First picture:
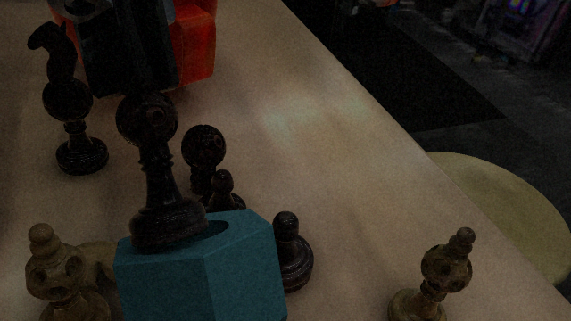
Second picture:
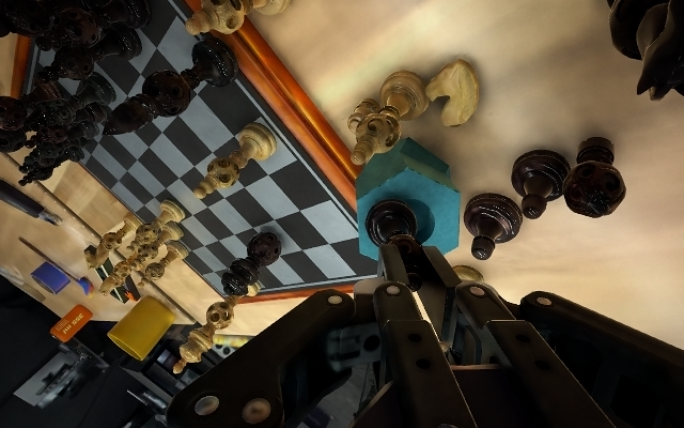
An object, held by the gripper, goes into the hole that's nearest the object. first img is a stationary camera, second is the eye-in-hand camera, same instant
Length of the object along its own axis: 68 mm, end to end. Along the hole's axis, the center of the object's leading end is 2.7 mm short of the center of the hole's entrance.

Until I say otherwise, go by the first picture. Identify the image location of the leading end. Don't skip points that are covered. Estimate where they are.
(171, 235)
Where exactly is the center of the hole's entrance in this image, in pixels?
(191, 232)
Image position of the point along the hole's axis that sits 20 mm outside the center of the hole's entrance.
(182, 182)
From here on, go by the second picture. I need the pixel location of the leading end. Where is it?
(390, 222)
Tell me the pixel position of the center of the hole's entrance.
(408, 224)
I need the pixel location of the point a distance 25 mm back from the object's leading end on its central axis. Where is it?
(396, 241)
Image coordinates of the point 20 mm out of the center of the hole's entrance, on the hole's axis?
(414, 239)
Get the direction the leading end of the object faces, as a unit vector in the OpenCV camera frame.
[-0.01, -0.36, 0.93]
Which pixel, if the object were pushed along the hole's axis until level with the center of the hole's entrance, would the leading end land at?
(389, 220)
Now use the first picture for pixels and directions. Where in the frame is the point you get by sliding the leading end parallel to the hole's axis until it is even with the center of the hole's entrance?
(172, 242)
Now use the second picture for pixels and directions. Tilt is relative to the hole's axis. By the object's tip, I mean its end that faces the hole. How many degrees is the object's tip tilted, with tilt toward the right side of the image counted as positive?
-2°
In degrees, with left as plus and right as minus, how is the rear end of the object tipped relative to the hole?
-2°
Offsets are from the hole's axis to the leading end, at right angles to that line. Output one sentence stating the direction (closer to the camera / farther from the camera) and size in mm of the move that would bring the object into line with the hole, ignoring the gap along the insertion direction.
Move it 5.7 mm farther from the camera.
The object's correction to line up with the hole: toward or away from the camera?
Away
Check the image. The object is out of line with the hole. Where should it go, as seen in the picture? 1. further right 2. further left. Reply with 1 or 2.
1
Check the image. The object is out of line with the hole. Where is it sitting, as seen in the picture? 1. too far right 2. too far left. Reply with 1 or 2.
2
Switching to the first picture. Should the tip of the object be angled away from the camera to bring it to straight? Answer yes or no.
yes
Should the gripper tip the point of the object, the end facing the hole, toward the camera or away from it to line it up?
Away from it
